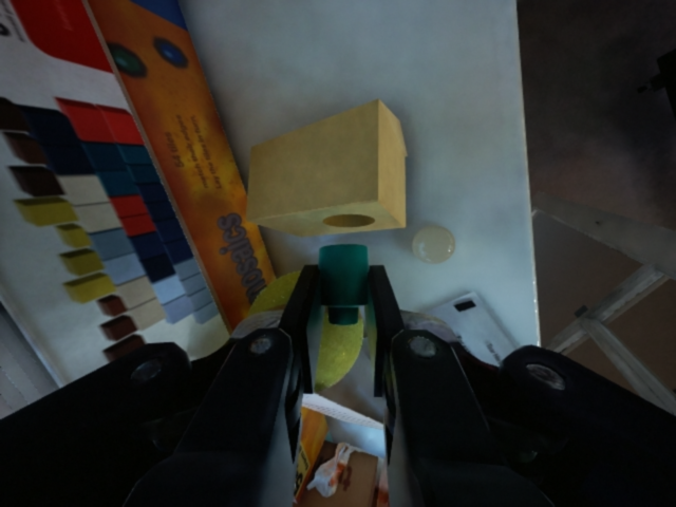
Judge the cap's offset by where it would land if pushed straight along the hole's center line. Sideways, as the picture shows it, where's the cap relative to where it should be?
Too far left

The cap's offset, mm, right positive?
-1.8 mm
